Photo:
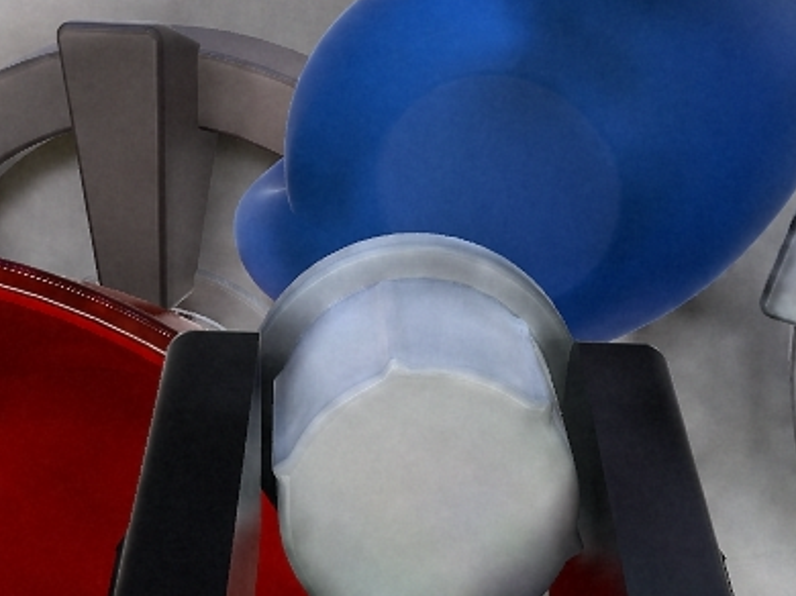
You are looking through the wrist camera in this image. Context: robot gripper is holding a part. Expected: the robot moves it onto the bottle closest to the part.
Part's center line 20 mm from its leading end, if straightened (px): [329, 524]
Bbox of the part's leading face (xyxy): [243, 230, 578, 551]
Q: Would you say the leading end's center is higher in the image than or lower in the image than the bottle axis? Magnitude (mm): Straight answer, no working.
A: Lower, 8 mm
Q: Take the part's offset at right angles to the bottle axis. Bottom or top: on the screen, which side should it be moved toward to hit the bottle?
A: top
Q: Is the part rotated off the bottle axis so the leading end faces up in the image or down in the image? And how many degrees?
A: Down, 8°
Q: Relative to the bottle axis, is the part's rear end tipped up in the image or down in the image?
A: Up
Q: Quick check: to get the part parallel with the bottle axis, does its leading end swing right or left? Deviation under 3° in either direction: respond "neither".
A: Right
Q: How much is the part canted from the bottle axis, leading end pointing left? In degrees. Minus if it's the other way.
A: 19
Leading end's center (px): [412, 394]
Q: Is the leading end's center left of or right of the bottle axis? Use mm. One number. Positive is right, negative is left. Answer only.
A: 0
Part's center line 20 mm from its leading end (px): [427, 490]
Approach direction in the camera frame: [0.22, -0.34, 0.91]
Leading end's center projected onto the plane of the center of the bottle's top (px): [485, 280]
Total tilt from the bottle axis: 20°
